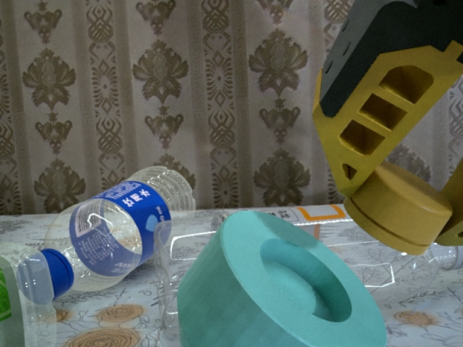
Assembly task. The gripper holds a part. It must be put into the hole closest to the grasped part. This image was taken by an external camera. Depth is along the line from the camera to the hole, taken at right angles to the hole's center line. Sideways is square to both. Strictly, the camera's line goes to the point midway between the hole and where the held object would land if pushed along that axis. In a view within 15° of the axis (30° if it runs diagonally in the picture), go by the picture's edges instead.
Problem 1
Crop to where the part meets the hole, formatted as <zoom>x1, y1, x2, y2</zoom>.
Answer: <zoom>200, 107, 440, 347</zoom>
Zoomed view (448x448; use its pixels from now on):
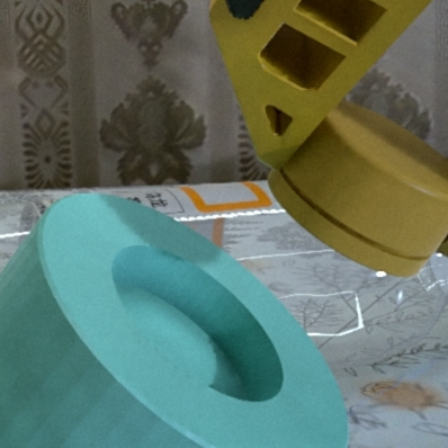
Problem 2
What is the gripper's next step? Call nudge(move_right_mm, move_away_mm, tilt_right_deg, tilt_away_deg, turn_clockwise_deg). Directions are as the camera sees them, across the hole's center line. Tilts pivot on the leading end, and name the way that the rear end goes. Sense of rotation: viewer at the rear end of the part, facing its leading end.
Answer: nudge(-7.5, -12.9, 7, 1, 0)
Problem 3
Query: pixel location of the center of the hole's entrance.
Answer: (198, 319)
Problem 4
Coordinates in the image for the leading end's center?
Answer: (342, 221)
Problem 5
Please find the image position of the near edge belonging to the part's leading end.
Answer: (324, 245)
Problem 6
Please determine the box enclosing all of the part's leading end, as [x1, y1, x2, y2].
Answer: [266, 169, 419, 278]
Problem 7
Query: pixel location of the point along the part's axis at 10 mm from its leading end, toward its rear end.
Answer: (374, 174)
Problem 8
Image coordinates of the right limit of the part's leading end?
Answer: (419, 271)
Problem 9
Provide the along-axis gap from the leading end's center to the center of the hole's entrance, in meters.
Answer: 0.026
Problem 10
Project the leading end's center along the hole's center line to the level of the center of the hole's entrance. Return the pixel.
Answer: (251, 324)
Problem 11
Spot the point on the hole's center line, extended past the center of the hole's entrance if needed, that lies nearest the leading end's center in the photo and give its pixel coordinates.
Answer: (291, 209)
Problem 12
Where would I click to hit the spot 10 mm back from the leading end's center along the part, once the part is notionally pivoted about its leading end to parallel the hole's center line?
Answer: (380, 178)
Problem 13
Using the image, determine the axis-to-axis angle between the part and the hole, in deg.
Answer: 7
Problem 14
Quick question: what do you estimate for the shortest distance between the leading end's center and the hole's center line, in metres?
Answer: 0.015
